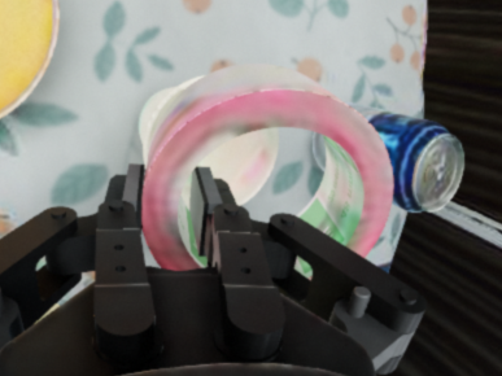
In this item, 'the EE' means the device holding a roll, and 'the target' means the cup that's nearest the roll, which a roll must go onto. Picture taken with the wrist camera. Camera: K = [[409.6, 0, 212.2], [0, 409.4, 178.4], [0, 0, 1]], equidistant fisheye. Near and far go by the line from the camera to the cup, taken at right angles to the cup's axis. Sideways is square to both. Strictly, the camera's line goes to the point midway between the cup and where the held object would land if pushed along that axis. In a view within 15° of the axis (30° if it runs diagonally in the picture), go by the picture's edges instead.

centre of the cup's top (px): (215, 147)
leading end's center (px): (253, 169)
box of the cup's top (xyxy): [142, 75, 279, 215]
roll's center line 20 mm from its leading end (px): (261, 188)
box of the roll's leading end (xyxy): [147, 63, 351, 254]
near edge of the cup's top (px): (153, 111)
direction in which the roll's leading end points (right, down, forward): [-0.11, -0.45, 0.89]
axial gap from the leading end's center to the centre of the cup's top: 23 mm
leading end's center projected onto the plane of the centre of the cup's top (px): (234, 158)
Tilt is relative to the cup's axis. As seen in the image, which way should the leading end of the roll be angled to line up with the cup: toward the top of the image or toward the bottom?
bottom
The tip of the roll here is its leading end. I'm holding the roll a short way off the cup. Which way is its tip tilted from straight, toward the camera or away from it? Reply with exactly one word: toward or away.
away
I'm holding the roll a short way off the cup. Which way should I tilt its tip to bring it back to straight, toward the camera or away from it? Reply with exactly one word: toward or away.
toward
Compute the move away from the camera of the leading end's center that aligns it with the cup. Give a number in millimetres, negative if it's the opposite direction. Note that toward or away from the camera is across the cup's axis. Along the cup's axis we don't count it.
-13
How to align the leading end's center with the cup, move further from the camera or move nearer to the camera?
nearer
